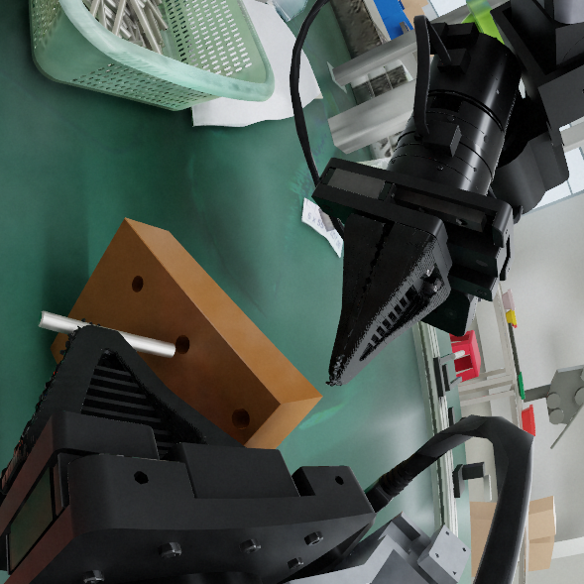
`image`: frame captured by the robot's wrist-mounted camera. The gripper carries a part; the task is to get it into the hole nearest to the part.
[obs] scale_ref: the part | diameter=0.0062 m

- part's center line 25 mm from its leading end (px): (115, 338)
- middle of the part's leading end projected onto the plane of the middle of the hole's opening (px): (178, 351)

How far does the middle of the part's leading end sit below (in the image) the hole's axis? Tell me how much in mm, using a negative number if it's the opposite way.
3

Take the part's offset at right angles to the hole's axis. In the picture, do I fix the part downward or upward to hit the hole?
Fix it upward in the picture.
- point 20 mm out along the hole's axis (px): (145, 342)

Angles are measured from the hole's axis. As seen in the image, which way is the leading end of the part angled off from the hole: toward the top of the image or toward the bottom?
bottom

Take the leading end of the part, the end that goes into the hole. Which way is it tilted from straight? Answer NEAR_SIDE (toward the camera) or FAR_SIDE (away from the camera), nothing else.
NEAR_SIDE

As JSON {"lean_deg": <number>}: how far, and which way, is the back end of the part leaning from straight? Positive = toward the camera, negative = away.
{"lean_deg": -16}
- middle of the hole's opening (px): (182, 344)
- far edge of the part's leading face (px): (168, 351)

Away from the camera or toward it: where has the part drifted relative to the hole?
Away from it

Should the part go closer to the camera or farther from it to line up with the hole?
Closer
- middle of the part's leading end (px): (172, 350)
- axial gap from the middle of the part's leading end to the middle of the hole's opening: 4 mm
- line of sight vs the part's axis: 61°
